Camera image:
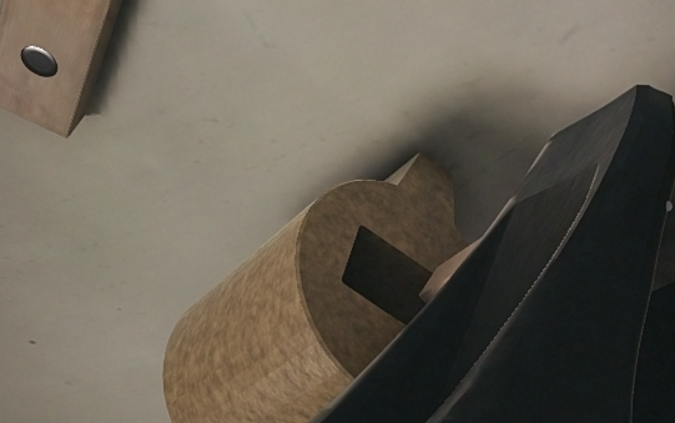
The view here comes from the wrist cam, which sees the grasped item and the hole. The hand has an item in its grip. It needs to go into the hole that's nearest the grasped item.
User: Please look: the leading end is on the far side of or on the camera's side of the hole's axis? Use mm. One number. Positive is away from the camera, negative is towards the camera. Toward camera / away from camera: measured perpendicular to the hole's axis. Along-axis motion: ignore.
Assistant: 4.4
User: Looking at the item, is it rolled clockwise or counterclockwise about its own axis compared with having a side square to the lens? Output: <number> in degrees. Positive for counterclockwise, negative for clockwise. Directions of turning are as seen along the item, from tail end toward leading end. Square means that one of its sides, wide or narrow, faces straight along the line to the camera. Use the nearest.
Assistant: 24
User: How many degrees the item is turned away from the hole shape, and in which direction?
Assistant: 13° clockwise
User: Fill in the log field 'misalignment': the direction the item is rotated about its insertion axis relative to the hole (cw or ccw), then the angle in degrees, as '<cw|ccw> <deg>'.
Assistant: cw 13
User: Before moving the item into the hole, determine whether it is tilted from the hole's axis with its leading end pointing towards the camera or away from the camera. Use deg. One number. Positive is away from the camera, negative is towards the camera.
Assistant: 12
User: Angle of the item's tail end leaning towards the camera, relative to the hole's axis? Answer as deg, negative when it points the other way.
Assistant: 12
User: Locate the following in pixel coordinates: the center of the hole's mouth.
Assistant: (405, 288)
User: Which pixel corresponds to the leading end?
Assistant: (466, 315)
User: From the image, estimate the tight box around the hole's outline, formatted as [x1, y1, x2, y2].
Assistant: [340, 223, 462, 354]
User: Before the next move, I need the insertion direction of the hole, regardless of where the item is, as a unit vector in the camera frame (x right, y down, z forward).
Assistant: [-0.63, 0.51, 0.58]
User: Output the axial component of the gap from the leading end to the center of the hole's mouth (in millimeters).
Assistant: 4.6 mm
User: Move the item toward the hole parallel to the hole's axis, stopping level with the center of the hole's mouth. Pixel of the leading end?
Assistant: (448, 325)
